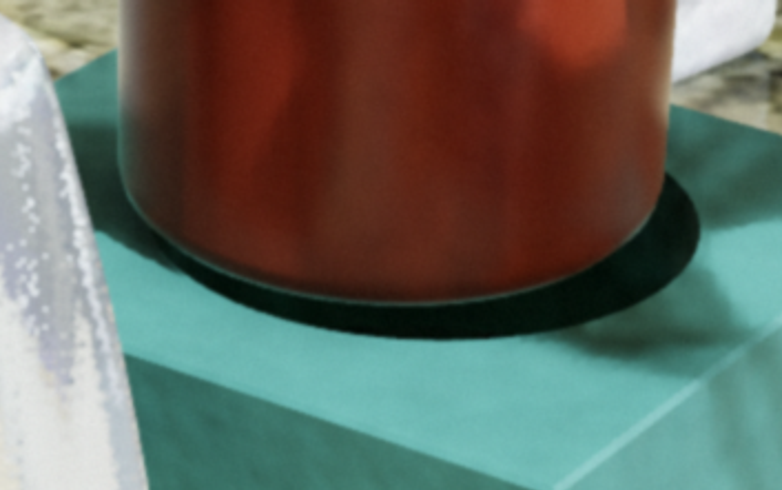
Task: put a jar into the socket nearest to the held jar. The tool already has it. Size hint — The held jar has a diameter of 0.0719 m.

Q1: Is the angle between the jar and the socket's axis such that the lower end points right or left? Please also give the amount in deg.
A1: 0.0°
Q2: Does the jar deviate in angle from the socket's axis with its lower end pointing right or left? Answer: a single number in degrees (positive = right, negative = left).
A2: 0.0
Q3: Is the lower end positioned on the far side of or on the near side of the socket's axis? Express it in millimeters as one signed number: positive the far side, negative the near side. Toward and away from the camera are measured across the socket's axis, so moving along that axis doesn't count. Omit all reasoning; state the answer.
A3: 4.0
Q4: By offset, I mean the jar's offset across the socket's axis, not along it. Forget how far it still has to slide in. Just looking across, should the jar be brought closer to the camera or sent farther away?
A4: closer
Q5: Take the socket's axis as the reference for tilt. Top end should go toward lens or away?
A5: away
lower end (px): [389, 190]
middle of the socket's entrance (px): [423, 215]
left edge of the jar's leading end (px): [131, 181]
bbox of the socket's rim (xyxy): [148, 102, 699, 340]
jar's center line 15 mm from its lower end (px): [393, 87]
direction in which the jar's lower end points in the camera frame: [-0.01, 0.86, 0.52]
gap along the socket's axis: 1.5 mm
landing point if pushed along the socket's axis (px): [388, 200]
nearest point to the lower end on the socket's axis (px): [423, 204]
